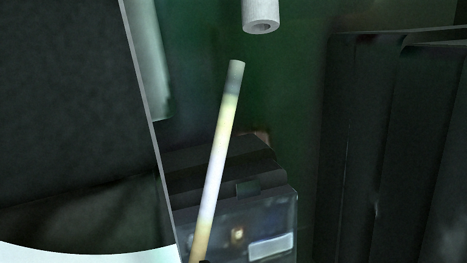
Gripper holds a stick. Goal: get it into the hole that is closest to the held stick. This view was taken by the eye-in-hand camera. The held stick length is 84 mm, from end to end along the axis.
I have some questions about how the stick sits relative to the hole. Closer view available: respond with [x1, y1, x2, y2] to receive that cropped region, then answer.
[150, 0, 350, 200]
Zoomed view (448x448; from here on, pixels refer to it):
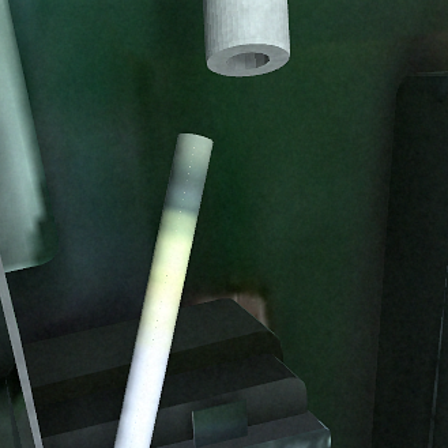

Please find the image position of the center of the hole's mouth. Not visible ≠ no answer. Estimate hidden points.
(247, 61)

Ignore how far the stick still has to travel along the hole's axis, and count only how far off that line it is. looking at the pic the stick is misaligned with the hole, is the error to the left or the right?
to the left

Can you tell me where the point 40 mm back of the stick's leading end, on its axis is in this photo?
(135, 427)

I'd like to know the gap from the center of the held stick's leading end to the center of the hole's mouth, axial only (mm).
8.8 mm

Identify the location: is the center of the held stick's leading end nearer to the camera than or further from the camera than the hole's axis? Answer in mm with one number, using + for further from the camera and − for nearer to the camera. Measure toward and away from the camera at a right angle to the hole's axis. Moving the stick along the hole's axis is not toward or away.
2.9

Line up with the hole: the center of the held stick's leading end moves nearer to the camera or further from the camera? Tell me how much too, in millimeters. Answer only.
nearer, 2.9 mm

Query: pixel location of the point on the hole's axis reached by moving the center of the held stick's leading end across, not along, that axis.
(251, 128)

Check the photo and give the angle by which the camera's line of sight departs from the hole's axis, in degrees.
68.6°

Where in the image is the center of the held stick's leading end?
(195, 138)

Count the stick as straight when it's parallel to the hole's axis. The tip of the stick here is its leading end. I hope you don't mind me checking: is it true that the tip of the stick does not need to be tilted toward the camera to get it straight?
Yes

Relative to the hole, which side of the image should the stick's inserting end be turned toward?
Left

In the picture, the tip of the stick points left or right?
right

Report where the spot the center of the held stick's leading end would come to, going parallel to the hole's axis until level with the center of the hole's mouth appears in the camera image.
(192, 73)
